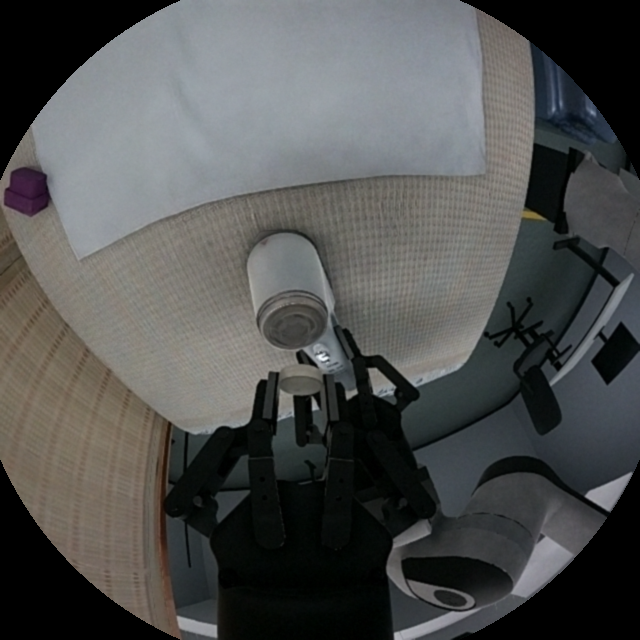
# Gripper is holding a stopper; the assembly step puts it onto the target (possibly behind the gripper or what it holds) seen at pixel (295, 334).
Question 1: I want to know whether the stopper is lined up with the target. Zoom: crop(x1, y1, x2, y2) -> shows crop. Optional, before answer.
crop(220, 320, 340, 440)
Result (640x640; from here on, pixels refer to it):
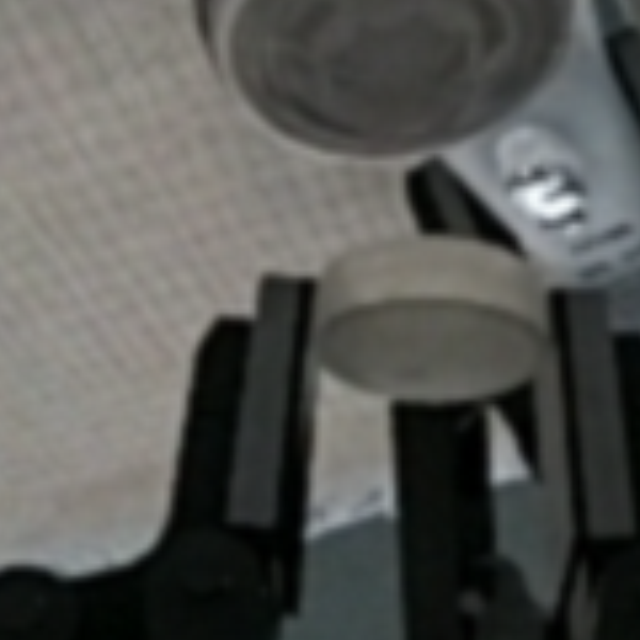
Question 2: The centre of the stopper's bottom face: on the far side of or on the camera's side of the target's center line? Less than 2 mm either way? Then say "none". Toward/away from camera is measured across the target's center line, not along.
far side
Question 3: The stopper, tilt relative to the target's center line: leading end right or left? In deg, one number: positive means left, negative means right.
-10
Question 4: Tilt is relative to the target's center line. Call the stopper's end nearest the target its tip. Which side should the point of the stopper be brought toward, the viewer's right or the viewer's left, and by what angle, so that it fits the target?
The viewer's left, 10°
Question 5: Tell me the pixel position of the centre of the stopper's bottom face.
(430, 297)
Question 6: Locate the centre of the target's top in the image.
(401, 79)
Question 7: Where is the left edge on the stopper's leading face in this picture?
(314, 300)
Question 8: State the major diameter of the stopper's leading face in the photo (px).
235
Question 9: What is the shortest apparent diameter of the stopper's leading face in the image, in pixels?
113
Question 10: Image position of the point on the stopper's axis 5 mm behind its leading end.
(430, 331)
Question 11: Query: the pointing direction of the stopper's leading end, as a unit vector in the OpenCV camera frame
[-0.03, -0.74, 0.67]
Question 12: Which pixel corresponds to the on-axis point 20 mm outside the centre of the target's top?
(421, 191)
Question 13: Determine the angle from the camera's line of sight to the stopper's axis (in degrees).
61
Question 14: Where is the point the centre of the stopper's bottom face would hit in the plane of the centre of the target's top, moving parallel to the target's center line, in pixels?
(402, 134)
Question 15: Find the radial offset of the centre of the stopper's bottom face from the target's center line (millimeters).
11
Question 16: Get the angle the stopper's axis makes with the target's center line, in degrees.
11
